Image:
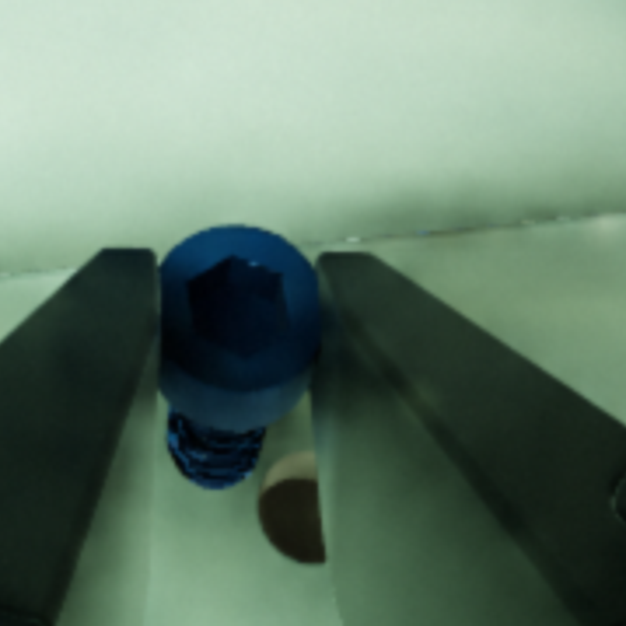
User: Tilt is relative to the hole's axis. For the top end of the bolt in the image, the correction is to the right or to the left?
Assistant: left

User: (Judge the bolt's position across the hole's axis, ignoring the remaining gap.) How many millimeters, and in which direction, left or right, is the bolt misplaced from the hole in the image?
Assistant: 8 mm, left

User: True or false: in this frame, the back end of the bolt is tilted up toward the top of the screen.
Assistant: True

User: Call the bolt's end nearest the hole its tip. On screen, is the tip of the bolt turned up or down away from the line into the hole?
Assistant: down

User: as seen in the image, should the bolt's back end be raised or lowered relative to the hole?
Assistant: it should be lowered.

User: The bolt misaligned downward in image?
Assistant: No

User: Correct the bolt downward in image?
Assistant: Yes
